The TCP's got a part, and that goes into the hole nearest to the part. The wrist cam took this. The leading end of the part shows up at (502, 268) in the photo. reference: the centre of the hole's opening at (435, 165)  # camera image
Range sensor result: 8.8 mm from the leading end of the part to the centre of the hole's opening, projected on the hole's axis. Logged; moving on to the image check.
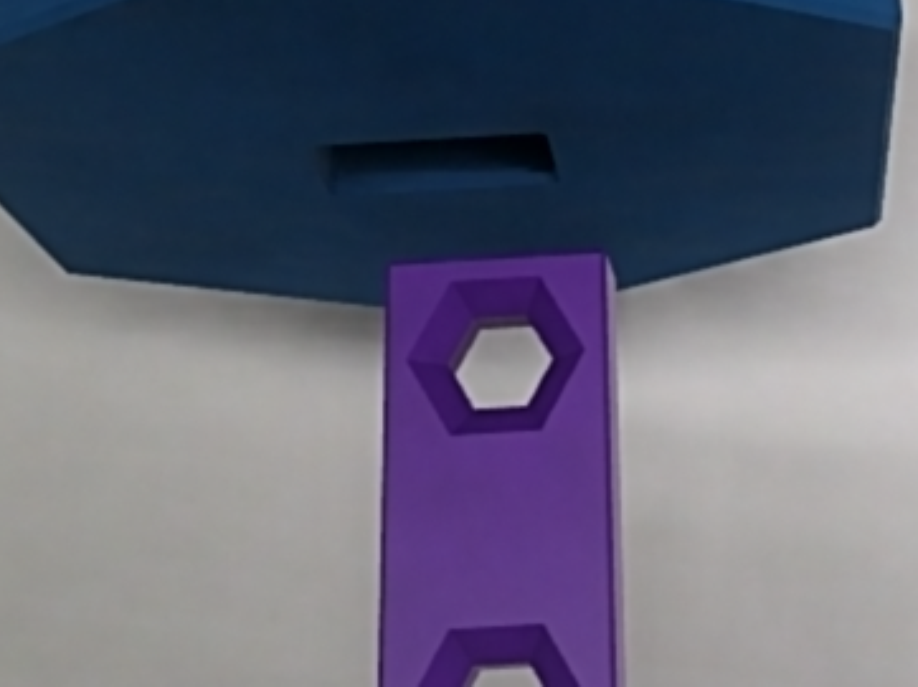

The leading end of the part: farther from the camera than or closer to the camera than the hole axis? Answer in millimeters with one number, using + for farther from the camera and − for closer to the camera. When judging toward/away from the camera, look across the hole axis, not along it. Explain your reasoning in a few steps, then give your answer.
Leading end at (502, 268), hole at (435, 165)
Gap along the axis ≈ 8.8 mm
Pushed straight in, it lands at (503, 122)
Its miss has a component of 42.1 px closer to the camera
Scale that way ≈ 6.45 px/mm
Offset = 42.1 / 6.45 = 6.5 mm
=> -6.5

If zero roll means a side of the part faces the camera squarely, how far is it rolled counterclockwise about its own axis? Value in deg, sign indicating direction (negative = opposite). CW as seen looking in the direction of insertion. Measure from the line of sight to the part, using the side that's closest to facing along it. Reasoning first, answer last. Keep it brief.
Across its leading end, its midline runs from (395, 275) to (610, 262)
Square to the camera, that would run from (393, 271) to (611, 266)
So it's rolled about 8° counterclockwise
=> 8

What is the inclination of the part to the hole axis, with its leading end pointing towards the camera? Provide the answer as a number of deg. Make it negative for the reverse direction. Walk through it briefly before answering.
Leading end at (502, 268)
20 mm back along its center line: (504, 645)
If it were straight, that would be at (502, 642)
The difference has a component of 3.8 px farther from the camera
At about 3.27 px/mm, that's 3.8 / 3.27 = 1.2 mm
Its tail end leans asin(1.2 / 20) = 3° that way, so its leading end points closer to the camera
=> 3

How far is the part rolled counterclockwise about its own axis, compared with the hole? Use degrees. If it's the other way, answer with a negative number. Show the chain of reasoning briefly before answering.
Across its leading end, its midline runs from (395, 275) to (610, 262)
Matched to the hole, that would run from (394, 274) to (610, 262)
So it's rolled about 1° counterclockwise
=> 1

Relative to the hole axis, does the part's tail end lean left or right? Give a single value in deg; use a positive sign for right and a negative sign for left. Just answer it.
0
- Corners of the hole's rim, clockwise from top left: (302, 146), (546, 132), (560, 182), (330, 196)
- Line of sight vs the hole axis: 68°
